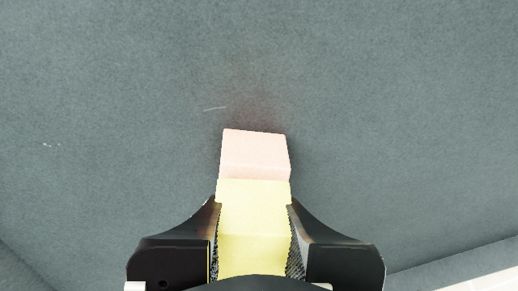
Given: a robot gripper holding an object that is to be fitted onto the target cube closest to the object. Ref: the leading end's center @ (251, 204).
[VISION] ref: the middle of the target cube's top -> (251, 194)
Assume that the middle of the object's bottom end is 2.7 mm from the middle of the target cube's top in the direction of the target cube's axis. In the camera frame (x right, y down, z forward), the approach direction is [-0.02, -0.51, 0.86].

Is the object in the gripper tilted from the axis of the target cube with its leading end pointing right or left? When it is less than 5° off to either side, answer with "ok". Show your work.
Leading end at (251, 204)
30 mm back along its center line: (251, 252)
If it were straight, that would be at (252, 247)
The difference has a component of 0.9 px left
At about 2.28 px/mm, that's 0.9 / 2.28 = 0.4 mm
Its back end leans asin(0.4 / 30) = 1° that way, so its leading end points right
Answer: ok

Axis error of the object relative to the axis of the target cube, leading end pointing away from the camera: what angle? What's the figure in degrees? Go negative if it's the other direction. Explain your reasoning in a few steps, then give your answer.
Leading end at (251, 204)
30 mm back along its center line: (251, 252)
If it were straight, that would be at (252, 247)
The difference has a component of 4.8 px away from the camera
At about 1.64 px/mm, that's 4.8 / 1.64 = 2.9 mm
Its back end leans asin(2.9 / 30) = 6° that way, so its leading end points toward the camera
Answer: -6

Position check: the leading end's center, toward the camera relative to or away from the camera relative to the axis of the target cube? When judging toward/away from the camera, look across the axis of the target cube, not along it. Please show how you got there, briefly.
Leading end at (251, 204), target cube at (251, 194)
Gap along the axis ≈ 2.7 mm
Pushed straight on, it lands at (251, 200)
Its miss has a component of 6.2 px away from the camera
Scale that way ≈ 1.56 px/mm
Offset = 6.2 / 1.56 = 4.0 mm
Answer: Away

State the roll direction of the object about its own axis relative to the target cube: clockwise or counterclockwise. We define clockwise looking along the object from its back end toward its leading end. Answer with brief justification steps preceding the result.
Across its leading end, its midline runs from (217, 202) to (285, 205)
Matched to the target cube, that would run from (217, 200) to (285, 207)
So it's rolled about 4° counterclockwise
Answer: Counterclockwise

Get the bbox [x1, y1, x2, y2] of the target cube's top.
[214, 162, 291, 223]

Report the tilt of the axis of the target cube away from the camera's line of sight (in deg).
38

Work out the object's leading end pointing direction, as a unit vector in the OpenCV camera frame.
[-0.01, -0.60, 0.80]

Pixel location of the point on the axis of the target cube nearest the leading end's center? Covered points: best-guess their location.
(251, 197)
